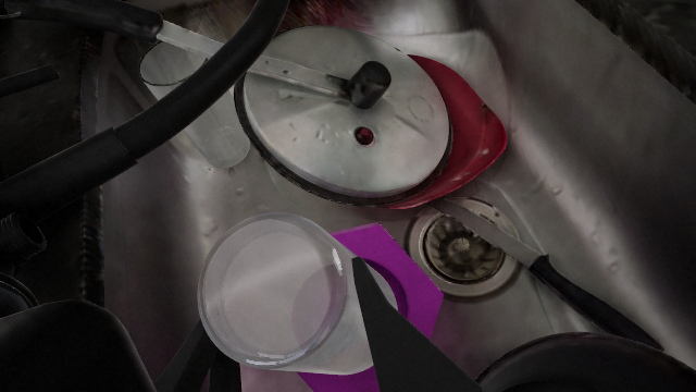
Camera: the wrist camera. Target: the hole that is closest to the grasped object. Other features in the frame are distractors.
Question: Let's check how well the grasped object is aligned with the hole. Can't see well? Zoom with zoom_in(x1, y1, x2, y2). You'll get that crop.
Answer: zoom_in(200, 142, 450, 392)
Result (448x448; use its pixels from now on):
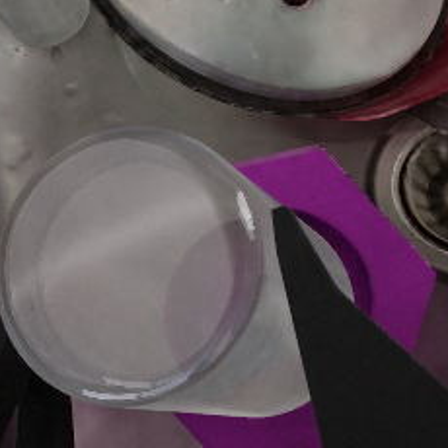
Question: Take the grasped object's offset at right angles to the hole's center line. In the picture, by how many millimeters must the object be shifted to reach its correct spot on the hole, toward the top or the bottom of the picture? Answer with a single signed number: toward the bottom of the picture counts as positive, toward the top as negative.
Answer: +2.0 mm
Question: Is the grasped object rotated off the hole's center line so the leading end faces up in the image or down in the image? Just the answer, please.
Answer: Down
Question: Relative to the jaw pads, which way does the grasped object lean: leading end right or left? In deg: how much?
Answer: 1 degree left
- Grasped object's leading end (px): [255, 310]
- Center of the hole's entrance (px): [272, 309]
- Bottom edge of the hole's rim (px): [272, 412]
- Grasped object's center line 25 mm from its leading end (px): [242, 307]
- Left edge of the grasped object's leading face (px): [159, 310]
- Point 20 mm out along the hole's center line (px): [271, 326]
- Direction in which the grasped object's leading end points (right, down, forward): [0.14, 0.30, 0.94]
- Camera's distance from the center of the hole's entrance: 26.7 cm
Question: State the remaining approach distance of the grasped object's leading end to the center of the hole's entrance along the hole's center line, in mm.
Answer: Hard to tell from nearly end-on: about 0 to 15 mm. A side view would settle it.
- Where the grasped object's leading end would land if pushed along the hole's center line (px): [257, 303]
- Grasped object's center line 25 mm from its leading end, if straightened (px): [251, 334]
